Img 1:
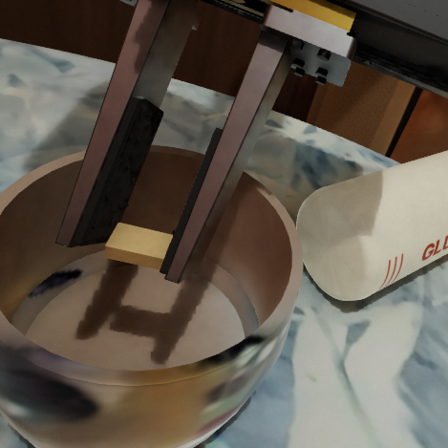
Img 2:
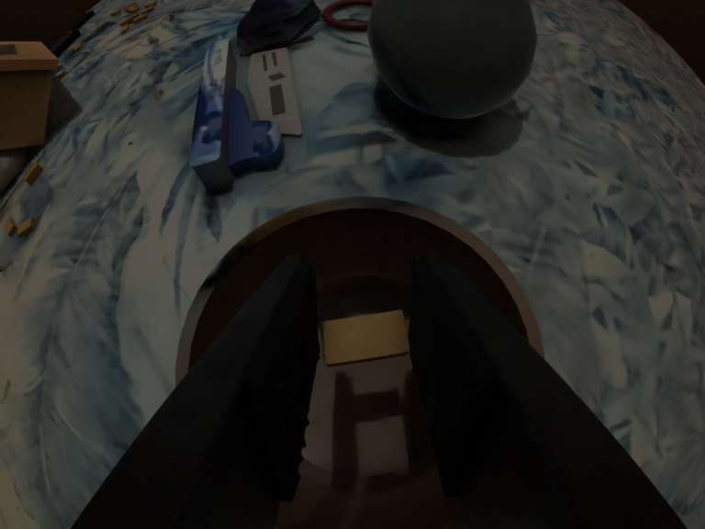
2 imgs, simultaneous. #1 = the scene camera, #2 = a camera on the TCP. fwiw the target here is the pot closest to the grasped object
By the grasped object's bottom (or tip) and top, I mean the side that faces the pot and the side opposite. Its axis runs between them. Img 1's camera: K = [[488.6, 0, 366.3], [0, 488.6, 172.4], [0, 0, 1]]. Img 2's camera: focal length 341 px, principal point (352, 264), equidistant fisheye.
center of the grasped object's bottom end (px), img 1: (143, 253)
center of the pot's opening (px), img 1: (158, 239)
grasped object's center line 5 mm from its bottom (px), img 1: (144, 242)
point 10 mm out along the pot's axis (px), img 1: (161, 219)
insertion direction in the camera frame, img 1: [-0.35, 0.74, 0.58]
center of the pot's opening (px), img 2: (360, 371)
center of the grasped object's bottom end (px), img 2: (364, 341)
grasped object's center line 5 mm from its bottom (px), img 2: (364, 337)
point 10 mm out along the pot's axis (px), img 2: (359, 368)
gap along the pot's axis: 1 mm
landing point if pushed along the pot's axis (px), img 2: (364, 341)
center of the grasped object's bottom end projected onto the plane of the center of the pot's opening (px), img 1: (143, 254)
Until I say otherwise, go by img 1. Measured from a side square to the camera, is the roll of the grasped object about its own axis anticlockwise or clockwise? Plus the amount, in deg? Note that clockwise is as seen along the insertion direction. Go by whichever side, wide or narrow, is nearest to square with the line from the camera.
clockwise, 15 deg
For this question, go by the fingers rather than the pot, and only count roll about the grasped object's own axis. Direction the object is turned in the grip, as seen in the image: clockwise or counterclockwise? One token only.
counterclockwise
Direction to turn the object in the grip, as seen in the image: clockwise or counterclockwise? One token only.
clockwise
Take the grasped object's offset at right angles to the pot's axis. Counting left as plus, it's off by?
4 mm
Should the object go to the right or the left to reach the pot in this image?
The right
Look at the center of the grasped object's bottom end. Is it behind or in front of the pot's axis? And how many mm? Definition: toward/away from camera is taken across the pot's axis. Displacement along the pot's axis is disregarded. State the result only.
in front, 6 mm
